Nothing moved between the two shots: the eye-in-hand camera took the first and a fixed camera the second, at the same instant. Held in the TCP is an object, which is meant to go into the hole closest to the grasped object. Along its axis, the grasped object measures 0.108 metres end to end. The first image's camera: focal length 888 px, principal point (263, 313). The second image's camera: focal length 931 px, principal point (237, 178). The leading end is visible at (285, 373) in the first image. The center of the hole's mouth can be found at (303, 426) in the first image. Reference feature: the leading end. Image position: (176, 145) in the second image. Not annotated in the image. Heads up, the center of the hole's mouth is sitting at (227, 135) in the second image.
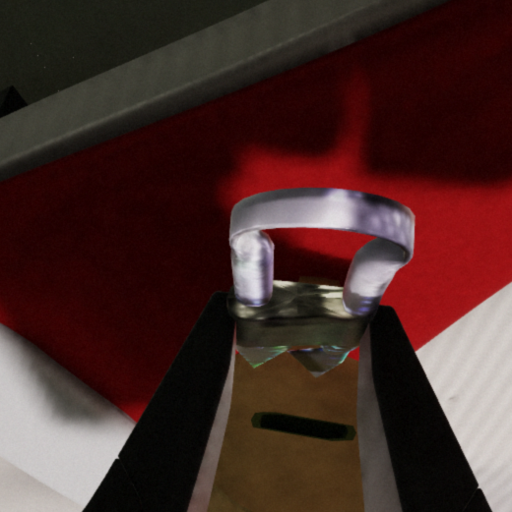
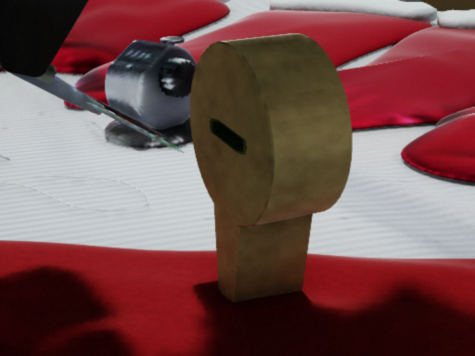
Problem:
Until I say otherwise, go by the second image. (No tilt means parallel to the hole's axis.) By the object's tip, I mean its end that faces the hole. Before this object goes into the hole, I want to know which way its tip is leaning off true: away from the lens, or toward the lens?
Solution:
Away from the lens

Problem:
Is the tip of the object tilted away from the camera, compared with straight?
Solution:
Yes

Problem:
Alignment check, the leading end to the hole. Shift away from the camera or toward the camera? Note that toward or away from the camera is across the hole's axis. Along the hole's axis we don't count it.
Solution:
Away

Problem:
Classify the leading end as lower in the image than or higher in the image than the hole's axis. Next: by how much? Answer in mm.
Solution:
Lower, 1 mm

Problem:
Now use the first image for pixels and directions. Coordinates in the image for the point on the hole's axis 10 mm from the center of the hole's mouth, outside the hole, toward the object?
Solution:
(310, 399)

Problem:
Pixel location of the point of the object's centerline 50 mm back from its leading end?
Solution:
(296, 324)

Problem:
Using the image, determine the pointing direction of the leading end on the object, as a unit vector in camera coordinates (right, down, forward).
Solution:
[-0.02, 0.23, 0.97]

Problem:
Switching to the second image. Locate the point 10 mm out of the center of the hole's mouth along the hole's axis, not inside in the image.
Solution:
(197, 140)

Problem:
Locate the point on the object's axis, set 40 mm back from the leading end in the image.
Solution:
(60, 86)

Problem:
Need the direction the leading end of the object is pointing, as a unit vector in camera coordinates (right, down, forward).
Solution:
[0.72, 0.37, 0.58]

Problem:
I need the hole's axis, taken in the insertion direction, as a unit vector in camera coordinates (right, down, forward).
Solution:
[0.89, -0.16, 0.42]

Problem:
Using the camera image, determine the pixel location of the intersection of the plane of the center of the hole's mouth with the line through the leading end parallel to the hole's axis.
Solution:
(237, 136)

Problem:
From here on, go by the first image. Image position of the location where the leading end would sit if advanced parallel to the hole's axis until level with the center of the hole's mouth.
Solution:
(274, 429)
